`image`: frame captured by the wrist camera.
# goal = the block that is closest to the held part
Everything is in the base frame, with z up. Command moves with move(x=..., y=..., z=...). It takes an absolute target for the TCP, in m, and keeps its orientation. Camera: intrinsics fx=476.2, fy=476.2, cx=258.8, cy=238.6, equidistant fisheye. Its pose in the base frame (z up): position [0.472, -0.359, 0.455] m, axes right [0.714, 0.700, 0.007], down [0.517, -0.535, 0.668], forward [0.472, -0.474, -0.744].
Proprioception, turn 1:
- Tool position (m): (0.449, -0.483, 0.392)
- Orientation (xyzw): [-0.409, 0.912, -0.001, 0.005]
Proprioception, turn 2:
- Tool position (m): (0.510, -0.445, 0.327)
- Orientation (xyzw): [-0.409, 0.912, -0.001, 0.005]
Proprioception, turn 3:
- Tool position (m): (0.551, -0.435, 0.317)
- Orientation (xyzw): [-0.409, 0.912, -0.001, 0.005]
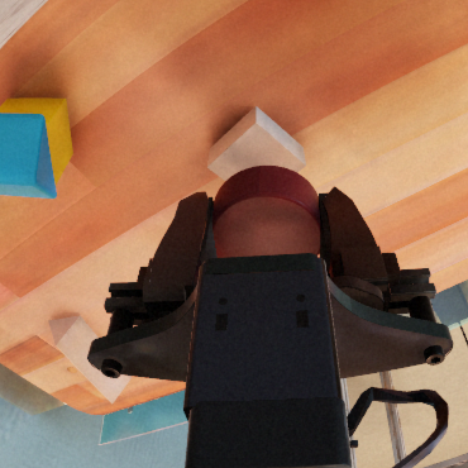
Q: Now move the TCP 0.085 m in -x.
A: move(x=0.466, y=-0.435, z=0.317)
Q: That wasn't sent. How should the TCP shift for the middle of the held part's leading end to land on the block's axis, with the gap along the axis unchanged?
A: move(x=0.546, y=-0.436, z=0.317)
